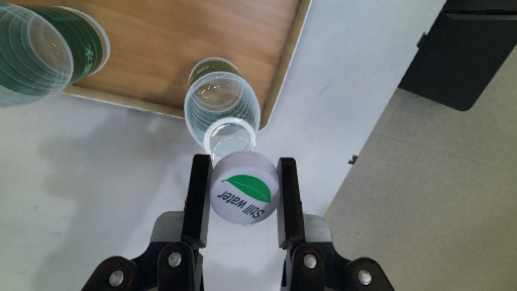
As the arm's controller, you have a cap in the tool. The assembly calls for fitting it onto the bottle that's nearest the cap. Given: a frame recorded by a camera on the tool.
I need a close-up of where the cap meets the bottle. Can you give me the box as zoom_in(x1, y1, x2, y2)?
zoom_in(190, 130, 300, 240)
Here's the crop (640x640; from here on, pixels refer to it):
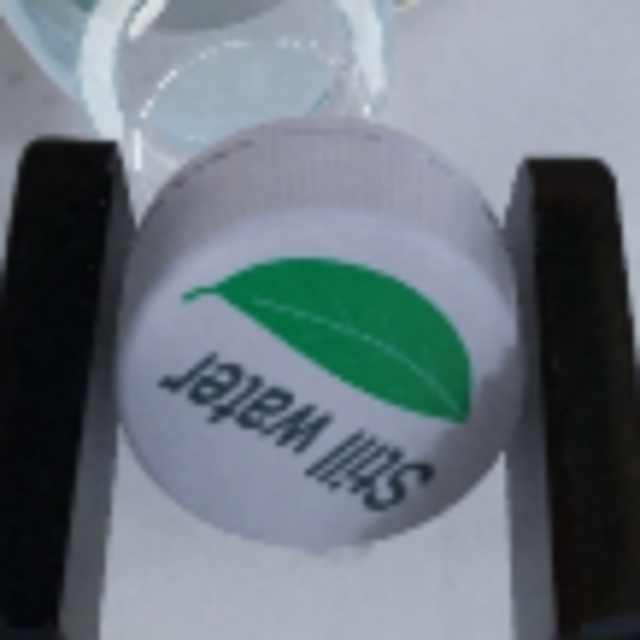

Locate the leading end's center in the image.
[320, 286]

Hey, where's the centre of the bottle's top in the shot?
[255, 146]

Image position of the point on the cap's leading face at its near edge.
[278, 117]

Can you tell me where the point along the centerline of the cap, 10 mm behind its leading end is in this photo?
[320, 353]

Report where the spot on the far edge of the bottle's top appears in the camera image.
[283, 248]

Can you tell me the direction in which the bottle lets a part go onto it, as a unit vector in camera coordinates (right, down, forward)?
[-0.21, -0.46, 0.86]

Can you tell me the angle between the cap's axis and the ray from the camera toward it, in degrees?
32

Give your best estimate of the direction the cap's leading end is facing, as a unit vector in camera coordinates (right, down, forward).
[-0.06, -0.40, 0.91]

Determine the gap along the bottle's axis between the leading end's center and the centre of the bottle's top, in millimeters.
23

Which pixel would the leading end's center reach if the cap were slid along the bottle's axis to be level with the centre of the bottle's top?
[282, 152]

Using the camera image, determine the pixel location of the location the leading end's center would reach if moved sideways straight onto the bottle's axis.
[289, 279]

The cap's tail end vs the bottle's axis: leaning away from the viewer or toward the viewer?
Toward

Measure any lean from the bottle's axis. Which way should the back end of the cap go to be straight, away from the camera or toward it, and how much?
Away from the camera, 6 degrees.

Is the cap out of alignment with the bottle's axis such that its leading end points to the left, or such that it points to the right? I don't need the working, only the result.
Right

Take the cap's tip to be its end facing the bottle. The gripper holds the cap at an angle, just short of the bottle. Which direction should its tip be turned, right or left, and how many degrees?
Left, 8 degrees

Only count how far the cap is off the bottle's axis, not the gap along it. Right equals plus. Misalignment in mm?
2 mm

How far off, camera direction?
2 mm too far from the camera.

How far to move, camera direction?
2 mm toward the camera.
